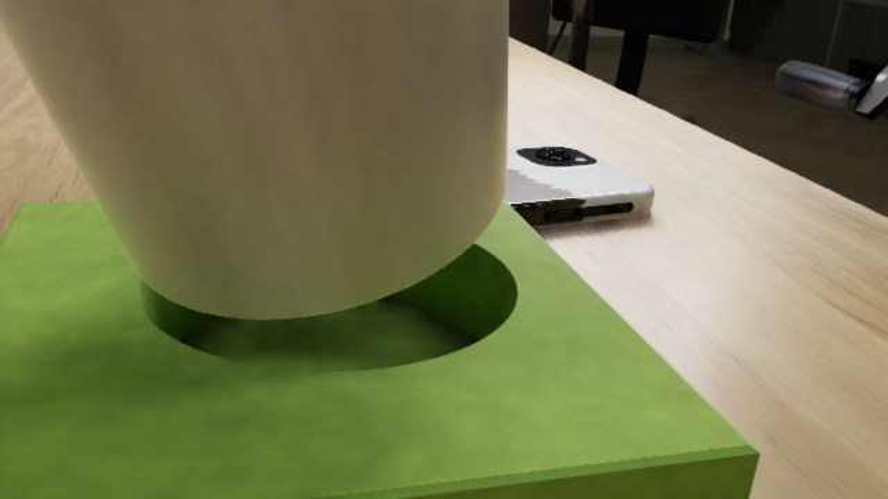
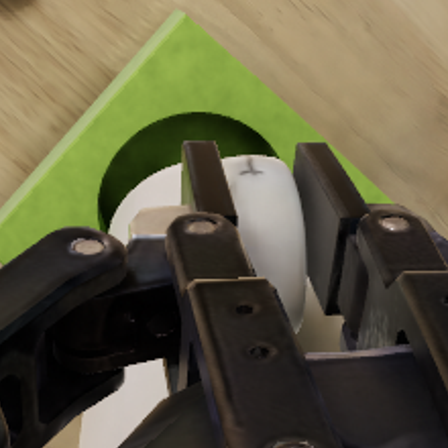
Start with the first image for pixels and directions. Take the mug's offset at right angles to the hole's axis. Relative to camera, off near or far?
Near

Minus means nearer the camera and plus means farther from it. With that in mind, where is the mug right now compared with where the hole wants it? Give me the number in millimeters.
-6 mm

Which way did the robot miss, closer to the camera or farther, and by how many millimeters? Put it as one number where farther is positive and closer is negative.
-6 mm

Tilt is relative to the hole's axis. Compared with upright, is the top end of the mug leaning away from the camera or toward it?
toward

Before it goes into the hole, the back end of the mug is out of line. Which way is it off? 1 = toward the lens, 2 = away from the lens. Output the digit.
1

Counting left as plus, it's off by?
3 mm

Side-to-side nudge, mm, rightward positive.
3 mm

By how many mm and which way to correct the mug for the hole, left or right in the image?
3 mm right

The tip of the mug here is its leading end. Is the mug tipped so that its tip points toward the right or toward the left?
Its tip points toward the right.

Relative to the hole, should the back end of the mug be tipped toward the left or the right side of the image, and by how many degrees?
Toward the right side, 12 degrees

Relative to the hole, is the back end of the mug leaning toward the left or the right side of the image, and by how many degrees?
Toward the left side, 12 degrees
